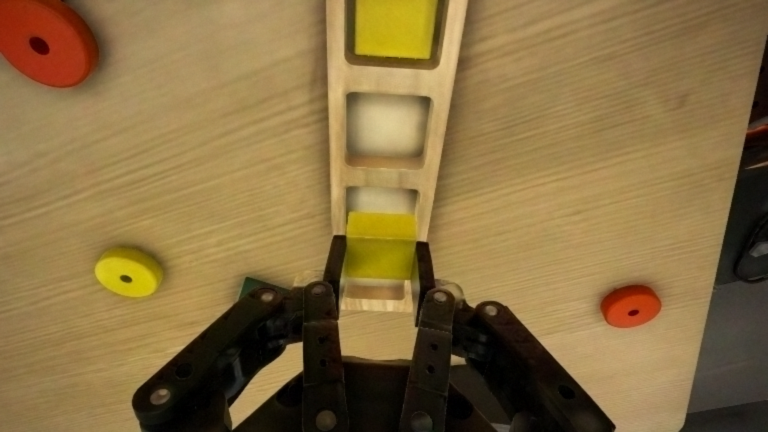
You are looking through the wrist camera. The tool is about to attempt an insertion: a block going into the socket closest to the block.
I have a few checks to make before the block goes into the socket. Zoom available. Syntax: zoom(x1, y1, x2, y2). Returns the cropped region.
zoom(300, 140, 450, 290)
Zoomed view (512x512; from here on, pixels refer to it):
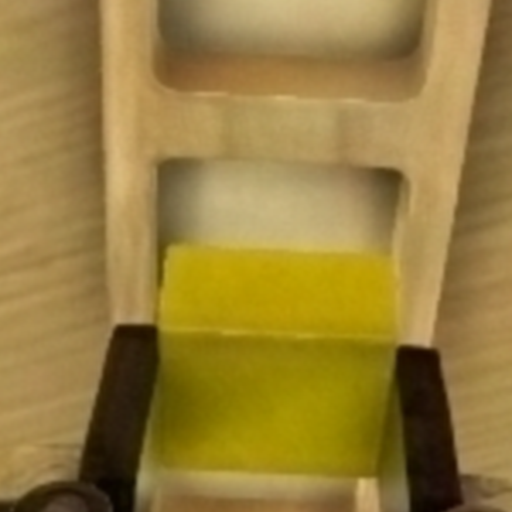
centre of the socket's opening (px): (275, 262)
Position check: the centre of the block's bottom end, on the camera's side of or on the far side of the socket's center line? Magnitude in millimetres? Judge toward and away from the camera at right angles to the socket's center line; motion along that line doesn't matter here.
5.2 mm to the camera's side
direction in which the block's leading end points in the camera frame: [0.02, -0.71, 0.70]
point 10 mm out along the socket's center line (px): (275, 304)
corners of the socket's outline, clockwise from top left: (151, 156), (414, 169), (386, 357), (150, 346)
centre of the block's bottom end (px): (276, 321)
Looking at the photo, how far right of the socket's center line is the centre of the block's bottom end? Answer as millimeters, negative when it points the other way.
+0.1
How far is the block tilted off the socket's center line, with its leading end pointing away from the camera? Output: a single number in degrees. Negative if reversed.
-5
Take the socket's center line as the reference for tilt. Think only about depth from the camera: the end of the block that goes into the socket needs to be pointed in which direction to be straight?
Away from the camera
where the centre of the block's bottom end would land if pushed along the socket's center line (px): (276, 237)
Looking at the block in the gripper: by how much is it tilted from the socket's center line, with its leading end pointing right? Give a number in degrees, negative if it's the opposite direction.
+2
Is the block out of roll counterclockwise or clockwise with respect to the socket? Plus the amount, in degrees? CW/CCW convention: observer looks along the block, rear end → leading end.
1° counterclockwise
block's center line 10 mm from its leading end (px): (274, 373)
